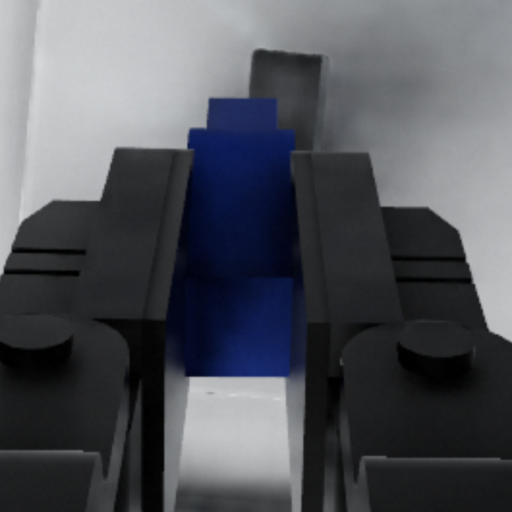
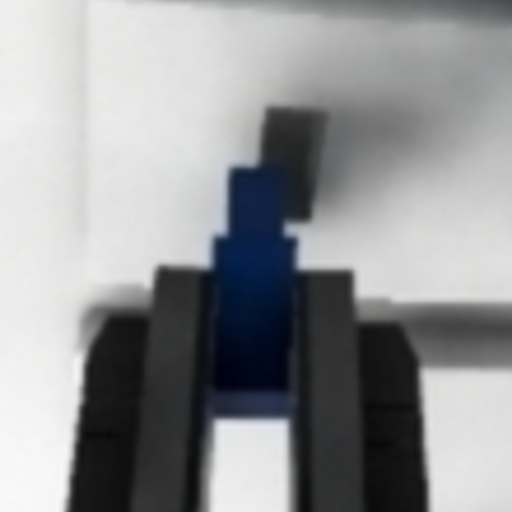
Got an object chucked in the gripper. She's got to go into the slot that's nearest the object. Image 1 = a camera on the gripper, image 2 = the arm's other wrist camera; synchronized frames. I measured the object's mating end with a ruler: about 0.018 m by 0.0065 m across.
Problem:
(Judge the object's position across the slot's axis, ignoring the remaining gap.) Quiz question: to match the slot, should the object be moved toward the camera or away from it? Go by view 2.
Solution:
Toward it
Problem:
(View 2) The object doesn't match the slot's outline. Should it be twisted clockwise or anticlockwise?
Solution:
clockwise
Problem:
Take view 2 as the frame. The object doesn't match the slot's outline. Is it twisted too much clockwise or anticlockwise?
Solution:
anticlockwise
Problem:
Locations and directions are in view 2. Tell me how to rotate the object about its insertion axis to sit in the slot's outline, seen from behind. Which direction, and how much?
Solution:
Clockwise, 5 degrees
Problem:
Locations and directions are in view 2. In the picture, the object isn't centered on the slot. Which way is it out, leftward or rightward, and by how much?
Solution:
Leftward, 3.9 mm
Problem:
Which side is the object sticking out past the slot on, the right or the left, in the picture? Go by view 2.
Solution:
left
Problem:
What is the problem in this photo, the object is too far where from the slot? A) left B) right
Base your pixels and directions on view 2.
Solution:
A
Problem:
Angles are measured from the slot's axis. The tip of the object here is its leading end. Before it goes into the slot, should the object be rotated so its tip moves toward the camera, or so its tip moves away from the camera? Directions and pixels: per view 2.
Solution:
It should be rotated so its tip moves away from the camera.
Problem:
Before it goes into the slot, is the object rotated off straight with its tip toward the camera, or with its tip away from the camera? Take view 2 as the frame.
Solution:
It's rotated with its tip toward the camera.
